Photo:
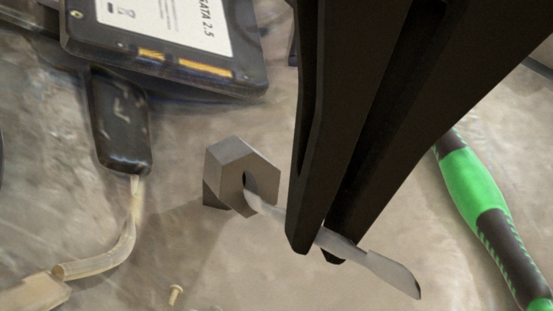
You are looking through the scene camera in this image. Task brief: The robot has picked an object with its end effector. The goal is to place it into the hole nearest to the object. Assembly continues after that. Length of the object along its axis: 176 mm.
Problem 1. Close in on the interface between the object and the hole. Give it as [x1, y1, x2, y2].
[190, 160, 290, 260]
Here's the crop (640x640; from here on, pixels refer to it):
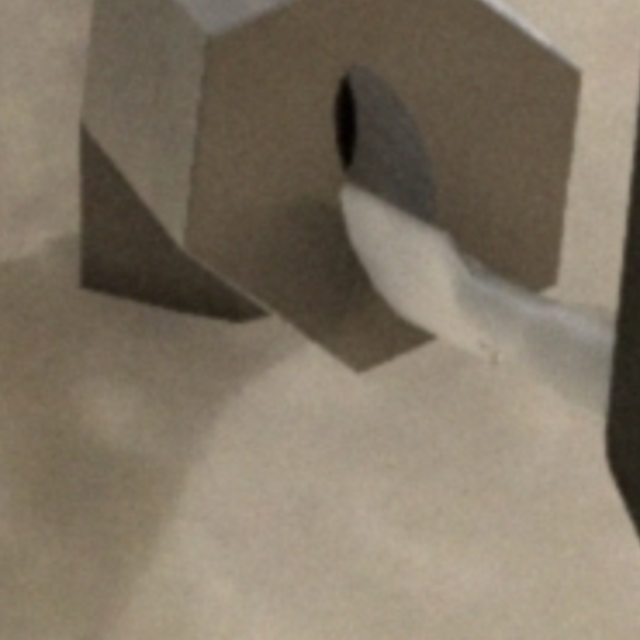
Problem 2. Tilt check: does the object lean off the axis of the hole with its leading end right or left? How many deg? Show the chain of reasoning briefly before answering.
Leading end at [358, 241]
50 mm back along its center line: [566, 347]
If it were straight, that would be at [541, 443]
The difference has a component of 25.5 px right
At about 26.14 px/mm, that's 25.5 / 26.14 = 1.0 mm
Its back end leans asin(1.0 / 50) = 1° that way, so its leading end points left
Answer: 1 degree left
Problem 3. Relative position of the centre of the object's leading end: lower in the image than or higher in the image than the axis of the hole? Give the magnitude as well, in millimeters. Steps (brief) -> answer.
Leading end at [358, 241], hole at [385, 161]
Gap along the axis ≈ 0.2 mm
Pushed straight in, it lands at [357, 240]
Its miss has a component of 78.7 px toward the bottom of the picture
Scale that way ≈ 22.95 px/mm
Offset = 78.7 / 22.95 = 3.4 mm
Answer: 3.4 mm lower
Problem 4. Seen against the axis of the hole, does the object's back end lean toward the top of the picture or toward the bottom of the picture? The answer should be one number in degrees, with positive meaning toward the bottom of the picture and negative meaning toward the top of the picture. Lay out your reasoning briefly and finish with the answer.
Leading end at [358, 241]
50 mm back along its center line: [566, 347]
If it were straight, that would be at [541, 443]
The difference has a component of 94.6 px toward the top of the picture
At about 25.96 px/mm, that's 94.6 / 25.96 = 3.6 mm
Its back end leans asin(3.6 / 50) = 4° that way, so its leading end points toward the bottom of the picture
Answer: -4
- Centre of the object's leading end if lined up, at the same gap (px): [385, 162]
